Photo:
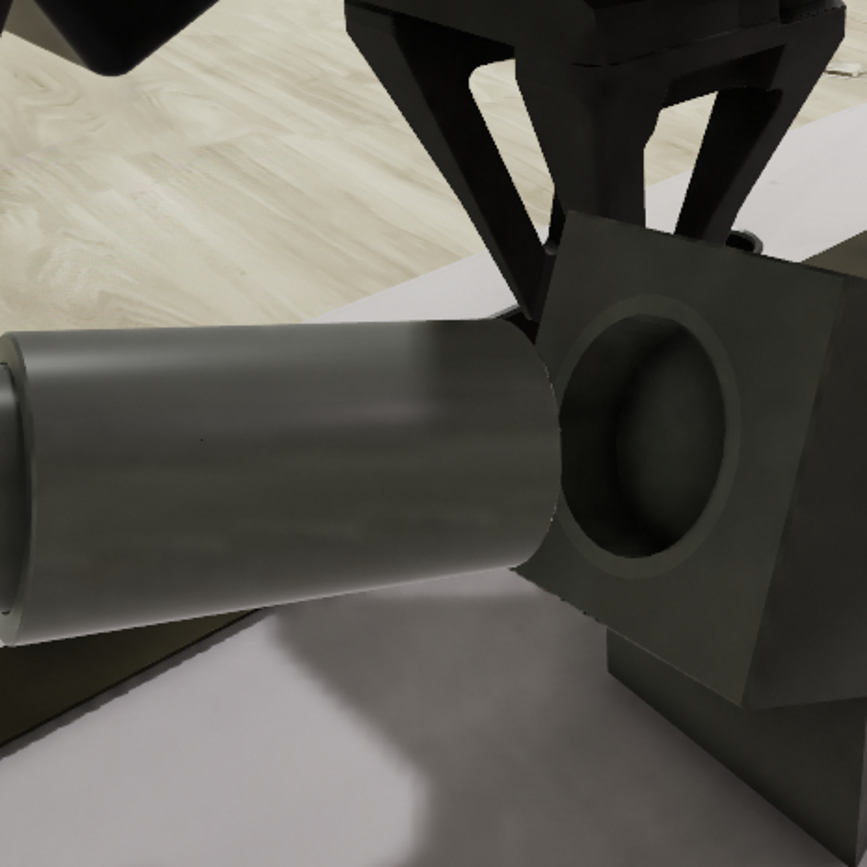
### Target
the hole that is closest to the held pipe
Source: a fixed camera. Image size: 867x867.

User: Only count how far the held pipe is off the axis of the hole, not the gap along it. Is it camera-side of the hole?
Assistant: Yes.
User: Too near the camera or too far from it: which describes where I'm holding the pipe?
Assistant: Too near the camera.
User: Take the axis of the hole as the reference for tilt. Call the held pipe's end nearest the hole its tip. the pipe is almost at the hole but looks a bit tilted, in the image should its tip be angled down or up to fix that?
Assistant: its tip should be angled down.
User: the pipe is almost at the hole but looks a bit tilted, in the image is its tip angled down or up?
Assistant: its tip is angled up.
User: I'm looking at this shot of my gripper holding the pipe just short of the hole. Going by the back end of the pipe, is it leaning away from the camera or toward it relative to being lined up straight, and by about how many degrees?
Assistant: Away from the camera, 9.0°
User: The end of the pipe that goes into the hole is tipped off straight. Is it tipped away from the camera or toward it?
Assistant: toward
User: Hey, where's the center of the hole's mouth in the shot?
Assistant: (635, 433)
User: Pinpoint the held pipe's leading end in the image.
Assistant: (498, 441)
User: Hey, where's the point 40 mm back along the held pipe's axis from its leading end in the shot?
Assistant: (102, 477)
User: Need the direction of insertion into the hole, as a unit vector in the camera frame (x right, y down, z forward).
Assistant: [0.70, 0.18, 0.69]
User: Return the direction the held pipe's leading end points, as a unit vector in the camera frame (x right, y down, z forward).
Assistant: [0.81, 0.02, 0.59]
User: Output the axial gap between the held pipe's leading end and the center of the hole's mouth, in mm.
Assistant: 27 mm
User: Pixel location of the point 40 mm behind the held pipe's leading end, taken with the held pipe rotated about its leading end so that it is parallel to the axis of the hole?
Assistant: (131, 410)
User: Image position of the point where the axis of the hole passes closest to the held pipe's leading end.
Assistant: (460, 415)
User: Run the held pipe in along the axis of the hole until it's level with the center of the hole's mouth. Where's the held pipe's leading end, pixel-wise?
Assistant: (675, 456)
